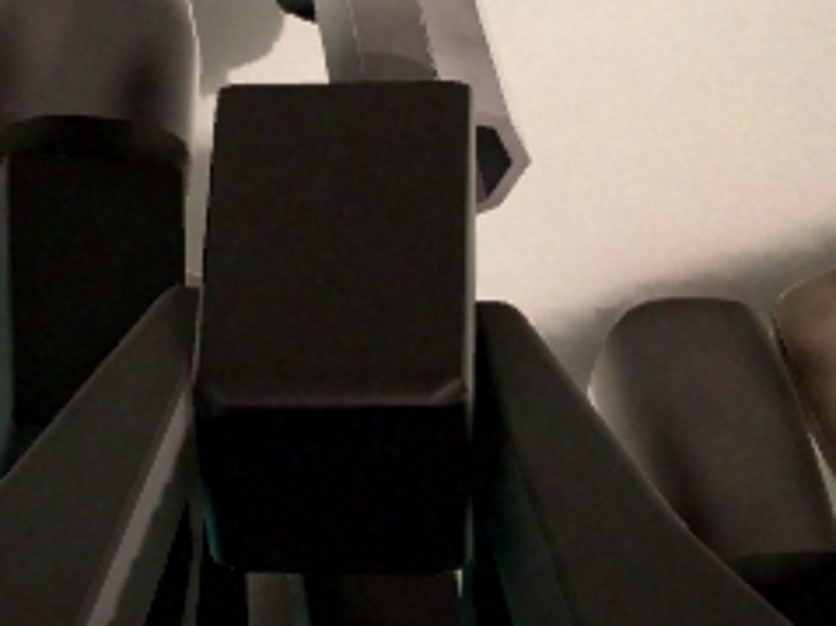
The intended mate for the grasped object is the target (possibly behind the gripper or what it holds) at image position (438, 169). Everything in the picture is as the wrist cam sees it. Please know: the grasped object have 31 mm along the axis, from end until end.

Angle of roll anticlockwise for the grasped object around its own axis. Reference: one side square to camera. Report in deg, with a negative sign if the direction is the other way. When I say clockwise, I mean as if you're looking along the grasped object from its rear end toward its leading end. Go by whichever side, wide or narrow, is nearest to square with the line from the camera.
5
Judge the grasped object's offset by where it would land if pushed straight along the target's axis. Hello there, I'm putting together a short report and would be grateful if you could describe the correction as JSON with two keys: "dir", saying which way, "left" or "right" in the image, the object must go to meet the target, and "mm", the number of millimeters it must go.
{"dir": "right", "mm": 7}
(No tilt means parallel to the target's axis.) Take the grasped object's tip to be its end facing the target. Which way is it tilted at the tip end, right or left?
right
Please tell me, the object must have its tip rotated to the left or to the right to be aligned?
To the left.
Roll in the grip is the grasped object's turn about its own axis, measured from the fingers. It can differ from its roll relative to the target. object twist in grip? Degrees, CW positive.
-5°
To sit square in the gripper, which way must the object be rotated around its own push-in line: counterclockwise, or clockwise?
It must be rotated clockwise, by 5 degrees.
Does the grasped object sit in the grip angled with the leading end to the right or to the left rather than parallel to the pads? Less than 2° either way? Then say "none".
none
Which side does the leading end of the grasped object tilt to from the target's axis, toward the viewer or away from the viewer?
away
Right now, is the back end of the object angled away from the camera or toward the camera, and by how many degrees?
Toward the camera, 14 degrees
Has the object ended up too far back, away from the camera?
No
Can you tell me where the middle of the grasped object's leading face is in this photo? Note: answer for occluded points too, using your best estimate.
(349, 188)
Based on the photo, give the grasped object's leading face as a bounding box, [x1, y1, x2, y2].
[214, 79, 476, 287]
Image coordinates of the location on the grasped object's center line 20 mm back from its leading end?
(340, 365)
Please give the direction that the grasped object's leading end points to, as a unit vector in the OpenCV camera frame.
[0.08, -0.47, 0.88]
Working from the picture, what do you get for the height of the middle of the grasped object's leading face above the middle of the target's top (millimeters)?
4 mm
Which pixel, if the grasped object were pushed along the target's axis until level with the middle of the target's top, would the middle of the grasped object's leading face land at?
(341, 149)
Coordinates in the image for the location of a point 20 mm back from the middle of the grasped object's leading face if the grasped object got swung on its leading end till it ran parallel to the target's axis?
(389, 408)
